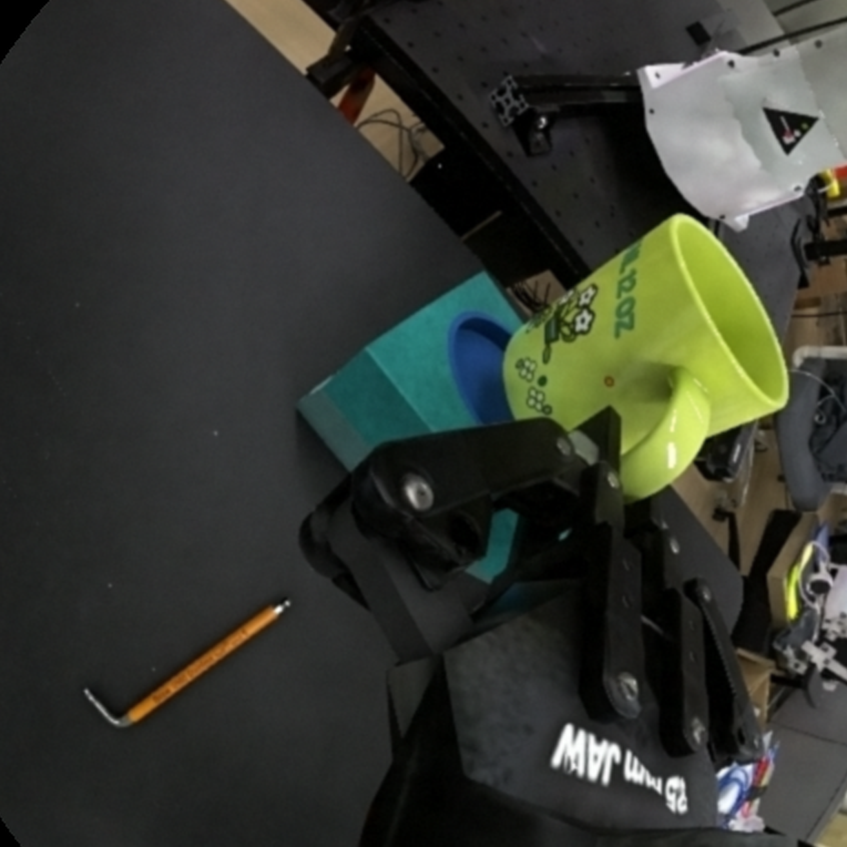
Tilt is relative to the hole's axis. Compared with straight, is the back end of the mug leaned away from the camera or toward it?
Toward the camera
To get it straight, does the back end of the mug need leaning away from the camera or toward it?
Away from the camera
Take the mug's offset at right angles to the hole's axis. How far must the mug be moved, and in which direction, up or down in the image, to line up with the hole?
18.0 mm up
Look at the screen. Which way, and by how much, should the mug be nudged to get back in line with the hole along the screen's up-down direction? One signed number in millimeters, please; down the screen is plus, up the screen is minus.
-18.0 mm
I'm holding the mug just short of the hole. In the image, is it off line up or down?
down
